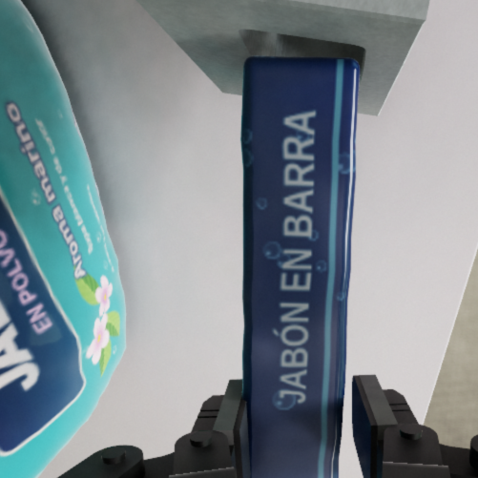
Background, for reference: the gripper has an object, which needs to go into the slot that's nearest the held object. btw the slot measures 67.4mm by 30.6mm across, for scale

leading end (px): (300, 82)
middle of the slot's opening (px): (308, 74)
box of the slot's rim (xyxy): [235, 27, 368, 104]
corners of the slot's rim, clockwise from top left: (235, 27), (368, 46), (355, 104), (269, 91)
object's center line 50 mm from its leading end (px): (295, 257)
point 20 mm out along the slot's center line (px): (298, 146)
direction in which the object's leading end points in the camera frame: [0.03, -0.97, -0.26]
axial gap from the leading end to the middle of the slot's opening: 2.7 mm
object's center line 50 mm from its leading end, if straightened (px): (276, 255)
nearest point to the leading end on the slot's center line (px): (307, 84)

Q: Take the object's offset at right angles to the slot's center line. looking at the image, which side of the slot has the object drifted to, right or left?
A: left

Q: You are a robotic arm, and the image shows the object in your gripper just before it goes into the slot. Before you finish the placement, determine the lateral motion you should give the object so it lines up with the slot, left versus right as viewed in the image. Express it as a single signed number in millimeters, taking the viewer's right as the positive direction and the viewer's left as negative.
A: +1.9 mm

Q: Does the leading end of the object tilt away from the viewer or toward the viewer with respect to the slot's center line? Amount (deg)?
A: 0 degrees

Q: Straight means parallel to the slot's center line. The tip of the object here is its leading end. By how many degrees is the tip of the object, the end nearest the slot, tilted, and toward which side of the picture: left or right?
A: 7° to the left

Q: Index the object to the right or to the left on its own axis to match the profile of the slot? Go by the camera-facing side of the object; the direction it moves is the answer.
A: left
